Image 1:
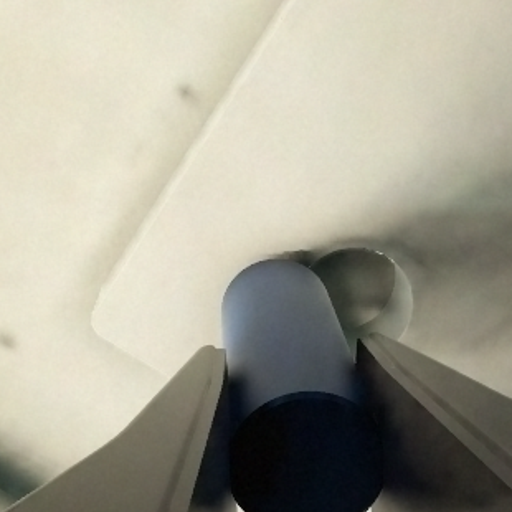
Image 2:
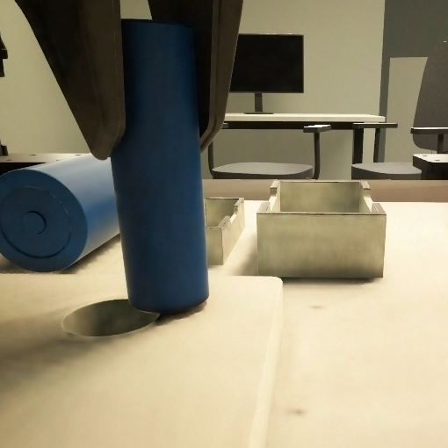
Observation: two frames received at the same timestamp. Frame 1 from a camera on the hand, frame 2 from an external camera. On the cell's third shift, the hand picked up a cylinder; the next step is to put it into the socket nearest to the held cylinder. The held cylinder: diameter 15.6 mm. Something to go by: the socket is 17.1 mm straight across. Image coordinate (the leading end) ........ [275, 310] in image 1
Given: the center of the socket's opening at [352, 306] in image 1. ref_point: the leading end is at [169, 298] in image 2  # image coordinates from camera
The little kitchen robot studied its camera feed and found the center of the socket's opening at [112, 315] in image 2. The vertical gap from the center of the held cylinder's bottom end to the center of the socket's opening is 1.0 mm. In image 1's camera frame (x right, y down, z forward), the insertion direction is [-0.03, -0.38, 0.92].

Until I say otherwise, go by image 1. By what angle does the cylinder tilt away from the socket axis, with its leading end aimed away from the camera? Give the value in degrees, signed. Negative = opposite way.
1
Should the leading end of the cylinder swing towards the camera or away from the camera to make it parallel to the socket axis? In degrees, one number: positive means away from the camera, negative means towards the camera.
-1
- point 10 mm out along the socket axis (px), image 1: [362, 330]
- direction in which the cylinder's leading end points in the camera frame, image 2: [-0.01, 0.93, 0.36]
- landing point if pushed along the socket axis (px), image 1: [275, 308]
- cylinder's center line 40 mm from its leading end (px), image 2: [149, 83]
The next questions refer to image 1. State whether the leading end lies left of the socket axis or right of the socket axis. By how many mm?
left, 10.7 mm
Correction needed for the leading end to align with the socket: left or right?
right
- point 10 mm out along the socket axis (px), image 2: [105, 265]
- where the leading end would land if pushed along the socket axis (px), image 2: [170, 303]
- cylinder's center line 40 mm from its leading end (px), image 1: [299, 428]
